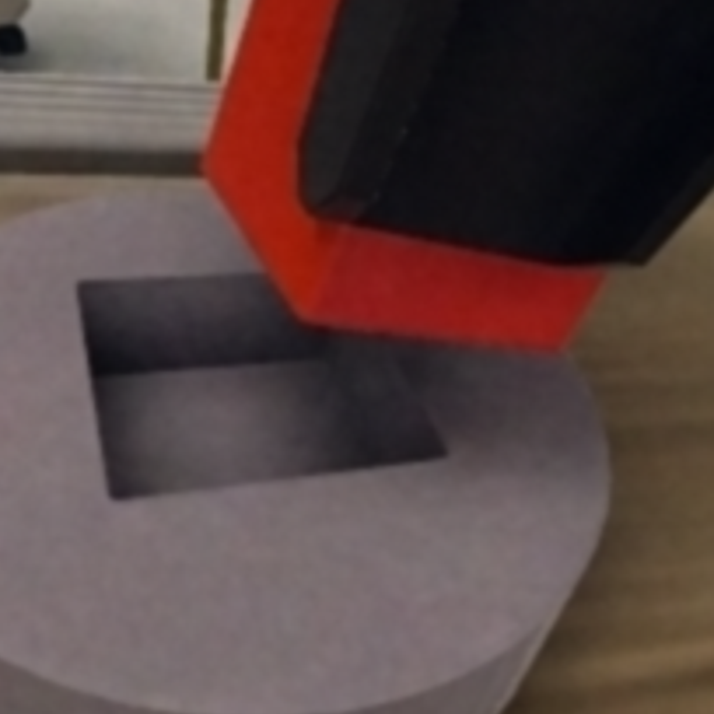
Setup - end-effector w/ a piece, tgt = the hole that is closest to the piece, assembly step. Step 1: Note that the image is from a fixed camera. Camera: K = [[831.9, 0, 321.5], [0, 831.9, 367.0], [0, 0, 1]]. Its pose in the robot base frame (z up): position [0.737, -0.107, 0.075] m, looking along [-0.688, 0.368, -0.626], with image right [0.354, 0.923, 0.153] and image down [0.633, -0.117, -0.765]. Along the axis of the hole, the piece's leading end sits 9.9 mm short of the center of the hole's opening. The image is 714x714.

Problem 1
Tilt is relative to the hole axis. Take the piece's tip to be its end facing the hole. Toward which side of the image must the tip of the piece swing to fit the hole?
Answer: Right

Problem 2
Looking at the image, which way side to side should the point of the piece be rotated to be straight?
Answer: Right

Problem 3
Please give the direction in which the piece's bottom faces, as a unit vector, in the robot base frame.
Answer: [0.06, -0.25, -0.97]

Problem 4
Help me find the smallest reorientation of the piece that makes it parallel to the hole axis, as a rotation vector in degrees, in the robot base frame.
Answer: [14, 4, 0]

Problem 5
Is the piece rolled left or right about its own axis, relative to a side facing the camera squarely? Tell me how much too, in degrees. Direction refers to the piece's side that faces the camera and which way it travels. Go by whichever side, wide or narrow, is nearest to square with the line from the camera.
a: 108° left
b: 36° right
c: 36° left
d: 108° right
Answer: b

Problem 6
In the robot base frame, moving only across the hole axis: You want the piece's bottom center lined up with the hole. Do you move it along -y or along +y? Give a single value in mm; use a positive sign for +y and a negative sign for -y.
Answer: -12

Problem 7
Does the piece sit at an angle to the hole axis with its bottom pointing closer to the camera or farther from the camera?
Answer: Closer

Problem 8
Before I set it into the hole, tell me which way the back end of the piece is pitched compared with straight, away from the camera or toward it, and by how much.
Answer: Away from the camera by 10°

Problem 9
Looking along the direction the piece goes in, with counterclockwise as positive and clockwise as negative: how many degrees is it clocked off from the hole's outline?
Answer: 4°

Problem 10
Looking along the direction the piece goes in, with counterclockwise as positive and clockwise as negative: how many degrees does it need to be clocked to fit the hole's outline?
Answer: -4°

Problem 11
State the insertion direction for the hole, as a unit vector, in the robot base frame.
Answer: [0.00, 0.00, -1.00]

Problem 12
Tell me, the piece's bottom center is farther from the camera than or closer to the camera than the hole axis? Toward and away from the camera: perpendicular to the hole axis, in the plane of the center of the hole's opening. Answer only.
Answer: Farther

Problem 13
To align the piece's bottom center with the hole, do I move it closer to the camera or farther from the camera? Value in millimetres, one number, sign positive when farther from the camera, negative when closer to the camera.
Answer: -7

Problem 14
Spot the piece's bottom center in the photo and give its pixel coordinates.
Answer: [372, 260]

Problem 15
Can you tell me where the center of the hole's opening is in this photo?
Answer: [249, 362]

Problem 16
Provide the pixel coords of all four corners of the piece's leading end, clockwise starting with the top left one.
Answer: [196, 170], [419, 217], [561, 356], [299, 326]

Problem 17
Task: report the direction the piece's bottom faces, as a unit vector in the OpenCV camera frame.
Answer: [-0.35, 0.81, 0.47]

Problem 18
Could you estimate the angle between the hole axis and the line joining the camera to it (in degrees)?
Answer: 51°

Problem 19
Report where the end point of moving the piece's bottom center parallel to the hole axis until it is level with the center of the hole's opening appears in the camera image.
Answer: [354, 338]

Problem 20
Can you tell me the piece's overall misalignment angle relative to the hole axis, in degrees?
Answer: 15°
